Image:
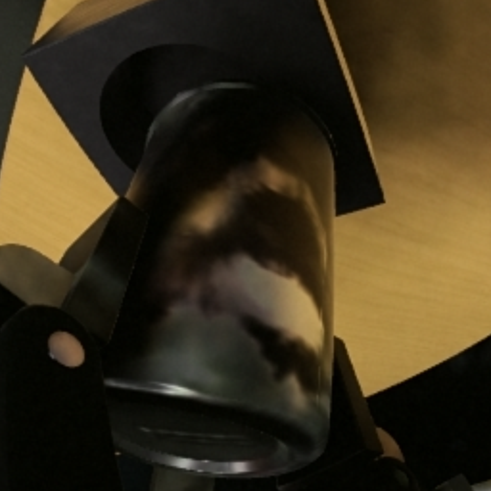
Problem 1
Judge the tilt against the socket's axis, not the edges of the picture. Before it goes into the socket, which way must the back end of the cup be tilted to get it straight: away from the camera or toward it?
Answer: The back end must be tilted 8° away from the camera.
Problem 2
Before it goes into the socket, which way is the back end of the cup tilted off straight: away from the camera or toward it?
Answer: The back end is tilted 8° toward the camera.
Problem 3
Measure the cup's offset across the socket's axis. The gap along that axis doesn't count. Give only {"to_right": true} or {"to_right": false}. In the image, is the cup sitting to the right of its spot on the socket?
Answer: {"to_right": true}
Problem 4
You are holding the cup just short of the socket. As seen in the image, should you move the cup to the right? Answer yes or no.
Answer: No
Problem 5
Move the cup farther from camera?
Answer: No
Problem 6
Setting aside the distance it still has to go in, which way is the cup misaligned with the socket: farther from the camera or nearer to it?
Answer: Farther
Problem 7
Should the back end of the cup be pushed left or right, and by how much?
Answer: Right, 3°
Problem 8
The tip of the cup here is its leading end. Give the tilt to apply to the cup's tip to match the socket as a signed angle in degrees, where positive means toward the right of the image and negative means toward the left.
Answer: -3°
